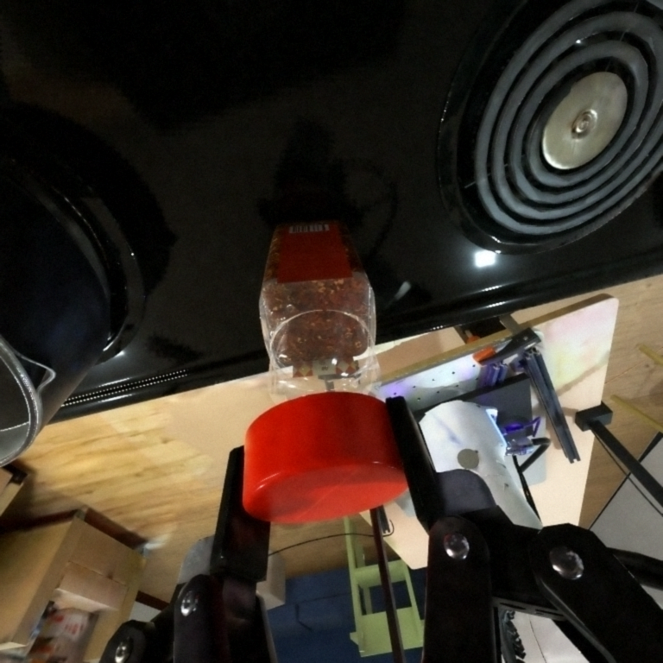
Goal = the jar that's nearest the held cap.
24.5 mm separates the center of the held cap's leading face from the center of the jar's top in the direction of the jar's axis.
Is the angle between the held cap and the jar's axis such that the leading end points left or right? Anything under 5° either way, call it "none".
none
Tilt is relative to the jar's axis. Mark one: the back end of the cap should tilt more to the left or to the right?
left
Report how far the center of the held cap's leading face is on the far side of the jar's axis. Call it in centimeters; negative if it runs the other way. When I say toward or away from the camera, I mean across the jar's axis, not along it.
0.0
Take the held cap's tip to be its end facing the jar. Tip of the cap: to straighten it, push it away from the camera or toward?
Away
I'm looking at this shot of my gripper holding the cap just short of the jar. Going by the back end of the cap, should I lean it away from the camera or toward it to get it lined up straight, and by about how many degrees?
Toward the camera, 9°
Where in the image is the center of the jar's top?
(325,385)
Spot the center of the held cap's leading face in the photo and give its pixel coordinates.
(322,434)
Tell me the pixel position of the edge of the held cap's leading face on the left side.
(246,446)
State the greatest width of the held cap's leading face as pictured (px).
152
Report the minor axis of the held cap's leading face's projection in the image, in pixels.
71
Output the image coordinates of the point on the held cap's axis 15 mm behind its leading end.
(328,475)
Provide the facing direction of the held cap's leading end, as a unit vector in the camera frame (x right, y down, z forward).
[-0.15, -0.70, 0.70]
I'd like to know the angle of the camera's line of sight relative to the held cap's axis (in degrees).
64
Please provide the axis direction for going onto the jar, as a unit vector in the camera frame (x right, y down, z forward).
[-0.09, -0.59, 0.80]
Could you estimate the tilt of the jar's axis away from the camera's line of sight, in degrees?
47
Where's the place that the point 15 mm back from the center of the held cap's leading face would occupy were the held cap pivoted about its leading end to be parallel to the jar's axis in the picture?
(325,473)
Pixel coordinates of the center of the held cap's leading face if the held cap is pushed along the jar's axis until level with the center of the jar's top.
(318,386)
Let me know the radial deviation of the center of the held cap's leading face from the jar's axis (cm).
0.3
